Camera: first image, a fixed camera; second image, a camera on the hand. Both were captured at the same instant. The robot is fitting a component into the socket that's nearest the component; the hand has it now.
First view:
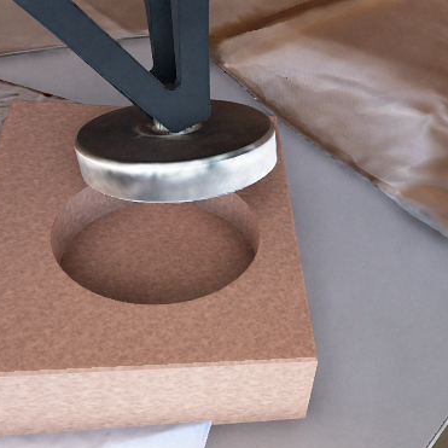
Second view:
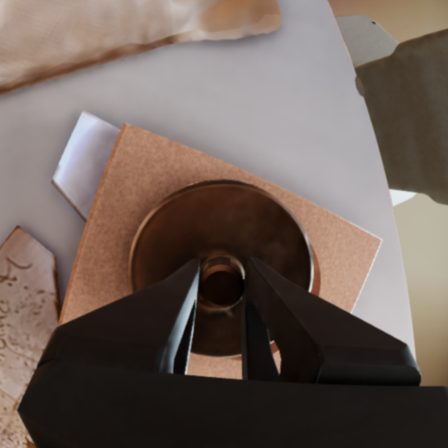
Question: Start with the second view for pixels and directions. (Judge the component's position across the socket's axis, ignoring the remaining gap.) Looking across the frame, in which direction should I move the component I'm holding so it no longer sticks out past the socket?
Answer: To the right.
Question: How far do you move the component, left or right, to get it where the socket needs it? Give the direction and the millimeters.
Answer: 19.2 mm right
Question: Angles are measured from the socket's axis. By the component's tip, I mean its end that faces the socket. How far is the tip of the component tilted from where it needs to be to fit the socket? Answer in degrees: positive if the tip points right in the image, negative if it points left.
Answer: +16°
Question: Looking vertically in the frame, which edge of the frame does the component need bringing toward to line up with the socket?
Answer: The bottom edge
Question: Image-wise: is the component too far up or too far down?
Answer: Too far up
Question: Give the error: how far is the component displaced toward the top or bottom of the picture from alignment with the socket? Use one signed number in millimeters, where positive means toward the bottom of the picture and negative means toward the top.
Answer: -16.8 mm
